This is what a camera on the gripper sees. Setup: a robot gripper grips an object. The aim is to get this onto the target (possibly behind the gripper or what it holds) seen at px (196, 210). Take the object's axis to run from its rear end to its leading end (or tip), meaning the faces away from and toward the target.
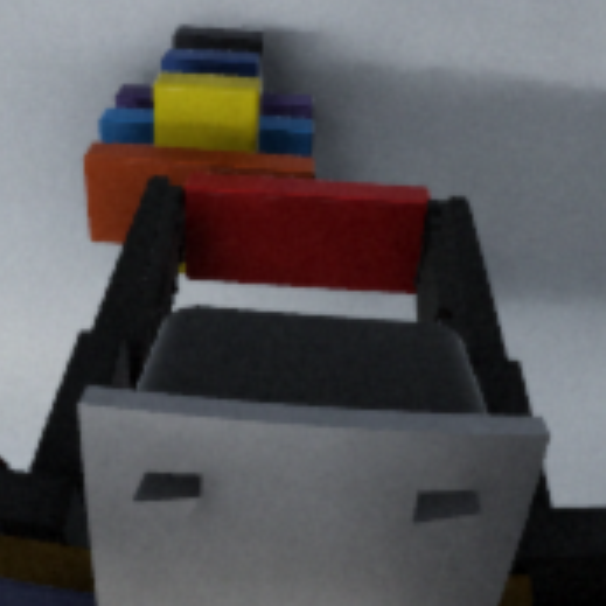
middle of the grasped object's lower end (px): (305, 224)
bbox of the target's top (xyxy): [80, 155, 316, 262]
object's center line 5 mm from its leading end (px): (305, 239)
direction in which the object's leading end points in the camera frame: [0.06, -0.51, 0.86]
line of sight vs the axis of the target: 33 degrees
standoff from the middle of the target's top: 3.0 mm
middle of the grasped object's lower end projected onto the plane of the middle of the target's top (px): (306, 215)
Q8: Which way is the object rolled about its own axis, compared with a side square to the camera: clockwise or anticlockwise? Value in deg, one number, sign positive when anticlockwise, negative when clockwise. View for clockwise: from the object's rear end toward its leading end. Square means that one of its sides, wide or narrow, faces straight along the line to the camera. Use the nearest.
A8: -1
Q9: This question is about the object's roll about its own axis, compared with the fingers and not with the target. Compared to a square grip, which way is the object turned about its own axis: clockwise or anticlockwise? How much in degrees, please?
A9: 1 degree anticlockwise
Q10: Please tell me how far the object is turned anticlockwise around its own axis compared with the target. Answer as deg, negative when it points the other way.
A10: 1
